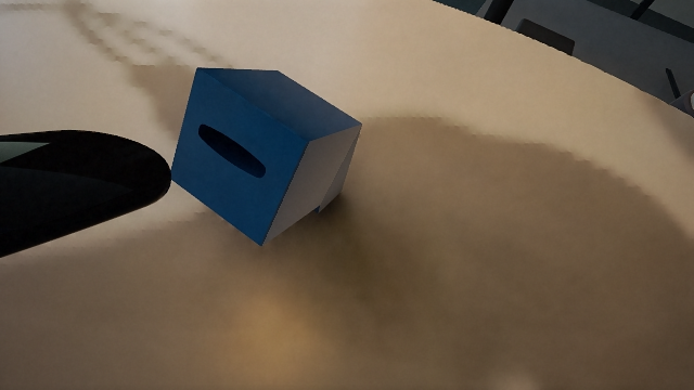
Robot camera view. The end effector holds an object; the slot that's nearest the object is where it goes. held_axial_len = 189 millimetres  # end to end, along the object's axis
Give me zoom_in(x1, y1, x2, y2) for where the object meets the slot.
zoom_in(30, 0, 390, 360)
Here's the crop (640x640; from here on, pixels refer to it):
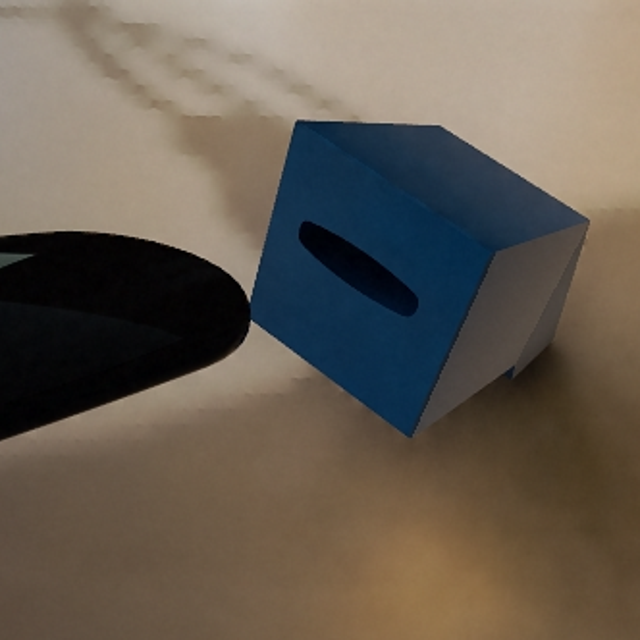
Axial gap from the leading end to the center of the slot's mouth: 27.1 mm
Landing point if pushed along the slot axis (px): (395, 239)
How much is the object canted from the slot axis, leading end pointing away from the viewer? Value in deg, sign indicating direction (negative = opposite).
1
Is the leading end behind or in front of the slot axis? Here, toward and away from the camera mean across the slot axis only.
In front
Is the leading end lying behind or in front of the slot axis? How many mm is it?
8.0 mm in front
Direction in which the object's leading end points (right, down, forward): [0.36, -0.29, 0.88]
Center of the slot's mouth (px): (356, 268)
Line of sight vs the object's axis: 51°
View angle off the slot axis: 42°
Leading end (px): (223, 279)
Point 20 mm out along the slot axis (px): (238, 300)
